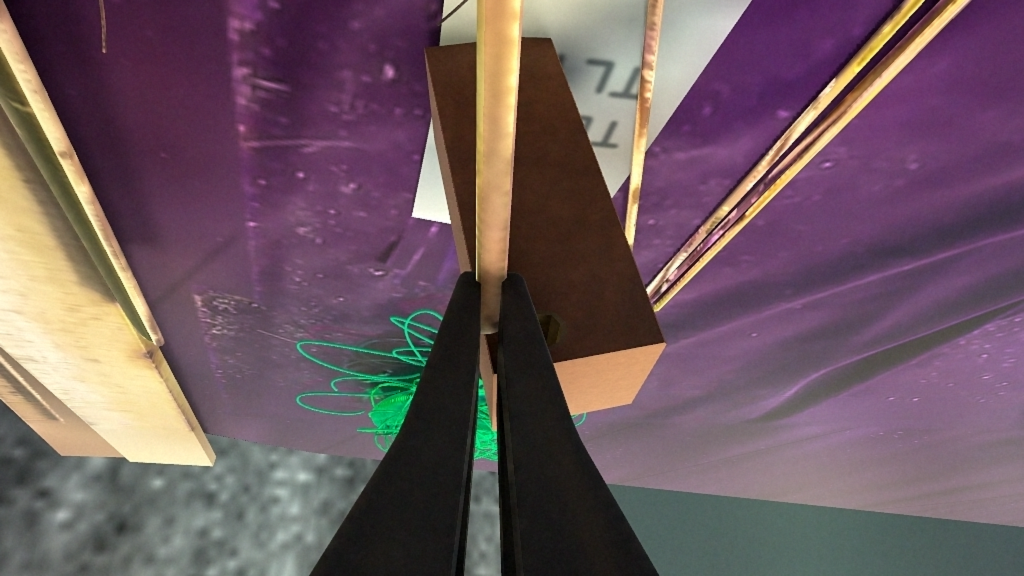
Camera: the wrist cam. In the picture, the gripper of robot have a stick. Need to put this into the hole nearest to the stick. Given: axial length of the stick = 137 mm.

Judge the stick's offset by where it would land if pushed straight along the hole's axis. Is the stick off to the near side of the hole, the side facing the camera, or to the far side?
near
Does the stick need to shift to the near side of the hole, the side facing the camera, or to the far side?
far
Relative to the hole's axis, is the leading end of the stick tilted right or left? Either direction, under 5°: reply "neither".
neither
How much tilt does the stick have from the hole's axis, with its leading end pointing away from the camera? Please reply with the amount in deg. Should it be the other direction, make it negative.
+0.5
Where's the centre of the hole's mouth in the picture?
[536, 331]
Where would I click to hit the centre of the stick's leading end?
[489, 326]
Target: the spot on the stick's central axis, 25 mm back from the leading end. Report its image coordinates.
[492, 250]
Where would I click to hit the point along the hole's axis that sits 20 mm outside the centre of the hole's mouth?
[544, 275]
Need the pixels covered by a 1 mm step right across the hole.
5.3
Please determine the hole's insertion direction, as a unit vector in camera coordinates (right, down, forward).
[-0.03, 0.51, 0.86]
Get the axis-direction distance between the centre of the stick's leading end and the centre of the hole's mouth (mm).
4 mm
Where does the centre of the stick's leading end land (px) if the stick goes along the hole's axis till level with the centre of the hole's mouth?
[489, 335]
